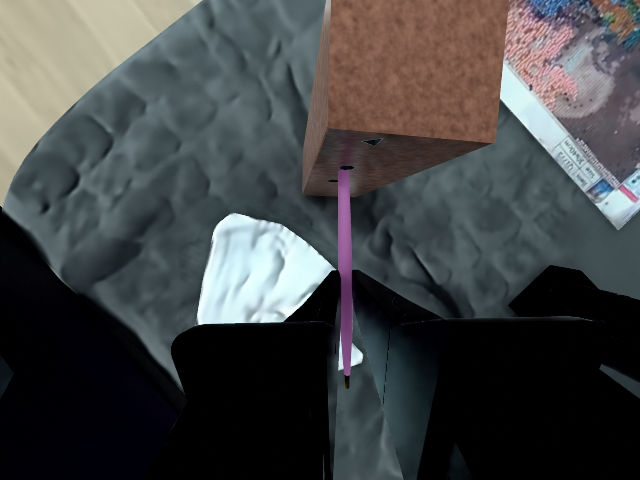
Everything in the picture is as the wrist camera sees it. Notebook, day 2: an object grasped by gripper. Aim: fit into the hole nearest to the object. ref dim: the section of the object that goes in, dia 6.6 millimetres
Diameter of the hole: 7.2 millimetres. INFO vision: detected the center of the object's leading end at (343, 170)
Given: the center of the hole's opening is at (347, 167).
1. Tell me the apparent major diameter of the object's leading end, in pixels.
11 px
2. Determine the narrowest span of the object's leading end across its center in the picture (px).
2 px
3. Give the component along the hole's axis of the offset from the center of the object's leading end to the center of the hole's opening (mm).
1 mm
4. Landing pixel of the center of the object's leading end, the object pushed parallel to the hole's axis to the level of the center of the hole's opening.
(343, 169)
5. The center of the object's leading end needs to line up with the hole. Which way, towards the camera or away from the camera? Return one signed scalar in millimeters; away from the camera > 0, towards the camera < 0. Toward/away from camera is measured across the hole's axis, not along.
-2
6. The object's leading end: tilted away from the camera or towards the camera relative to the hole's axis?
towards
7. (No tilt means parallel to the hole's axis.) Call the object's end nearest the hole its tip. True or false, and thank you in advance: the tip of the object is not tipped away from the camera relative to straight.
True
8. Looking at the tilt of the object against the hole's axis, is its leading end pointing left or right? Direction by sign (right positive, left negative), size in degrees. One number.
-3
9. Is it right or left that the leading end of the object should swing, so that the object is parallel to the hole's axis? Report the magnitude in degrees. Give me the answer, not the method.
right, 3°
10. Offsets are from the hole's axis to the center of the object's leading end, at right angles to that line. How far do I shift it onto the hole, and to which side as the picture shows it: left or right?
2 mm to the right
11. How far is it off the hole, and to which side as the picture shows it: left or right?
2 mm to the left
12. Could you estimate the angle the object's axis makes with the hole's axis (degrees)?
5°
